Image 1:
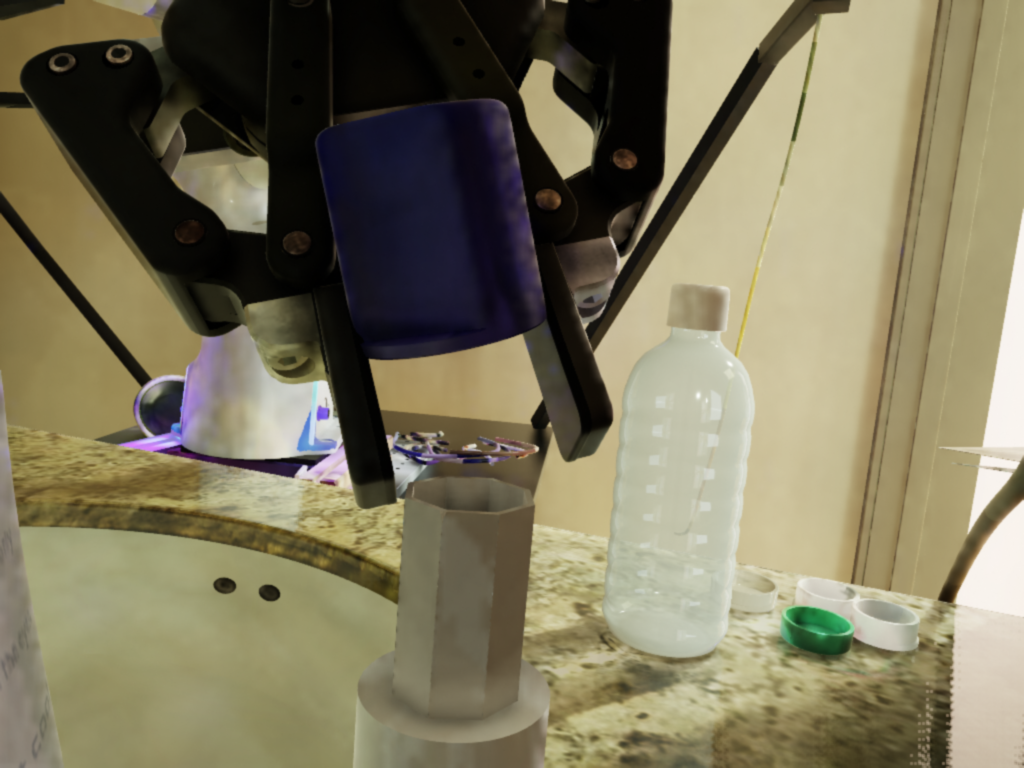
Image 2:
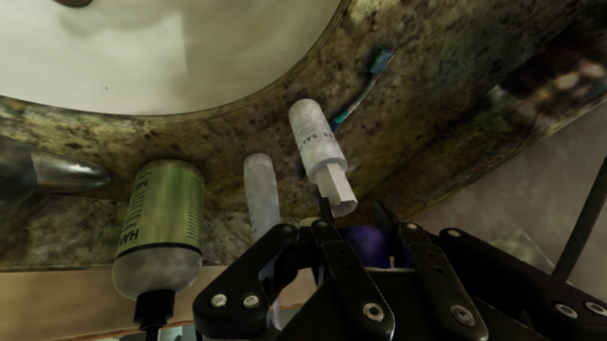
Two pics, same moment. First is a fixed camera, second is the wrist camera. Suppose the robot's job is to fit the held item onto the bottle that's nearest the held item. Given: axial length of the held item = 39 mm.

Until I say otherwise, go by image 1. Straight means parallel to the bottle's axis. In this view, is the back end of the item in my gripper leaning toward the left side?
Yes

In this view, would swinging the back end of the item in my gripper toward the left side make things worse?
Yes

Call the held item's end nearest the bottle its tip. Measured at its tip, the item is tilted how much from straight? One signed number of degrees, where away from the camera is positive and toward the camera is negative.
+6°

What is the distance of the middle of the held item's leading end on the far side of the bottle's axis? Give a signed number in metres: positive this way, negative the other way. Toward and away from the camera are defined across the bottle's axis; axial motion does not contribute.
+0.0114

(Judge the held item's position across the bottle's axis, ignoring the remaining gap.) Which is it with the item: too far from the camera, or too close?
Too far from the camera, 11.4 mm.
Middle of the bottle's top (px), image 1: (470, 493)
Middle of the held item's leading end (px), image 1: (453, 333)
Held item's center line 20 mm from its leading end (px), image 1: (431, 224)
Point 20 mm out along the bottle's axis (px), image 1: (478, 380)
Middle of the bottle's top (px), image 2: (343, 209)
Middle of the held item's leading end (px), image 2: (356, 236)
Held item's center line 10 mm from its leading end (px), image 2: (357, 252)
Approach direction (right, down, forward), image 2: [-0.24, -0.75, 0.61]
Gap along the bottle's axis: 0.0267 m
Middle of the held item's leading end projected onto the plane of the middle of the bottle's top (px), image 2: (341, 201)
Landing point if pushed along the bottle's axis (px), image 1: (443, 474)

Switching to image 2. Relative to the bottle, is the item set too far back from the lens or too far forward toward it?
Too far forward toward the lens, 12.4 mm.

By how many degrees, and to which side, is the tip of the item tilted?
16° to the right

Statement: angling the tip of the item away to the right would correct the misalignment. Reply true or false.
false
